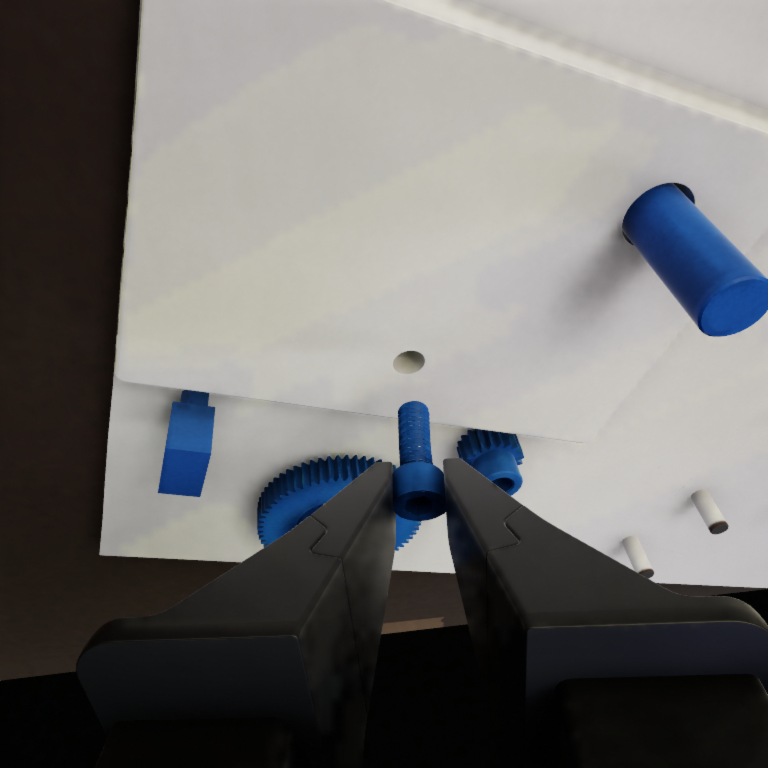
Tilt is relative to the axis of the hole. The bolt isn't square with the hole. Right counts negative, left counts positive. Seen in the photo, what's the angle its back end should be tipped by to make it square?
-7°
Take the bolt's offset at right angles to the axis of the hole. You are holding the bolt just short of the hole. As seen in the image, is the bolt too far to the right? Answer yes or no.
No
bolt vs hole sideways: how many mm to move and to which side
1.7 mm, right
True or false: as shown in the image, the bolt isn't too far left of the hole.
False
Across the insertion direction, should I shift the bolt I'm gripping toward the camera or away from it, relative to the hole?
I should shift it away from the camera.
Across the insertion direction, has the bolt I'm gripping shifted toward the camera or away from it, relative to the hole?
It has shifted toward the camera.
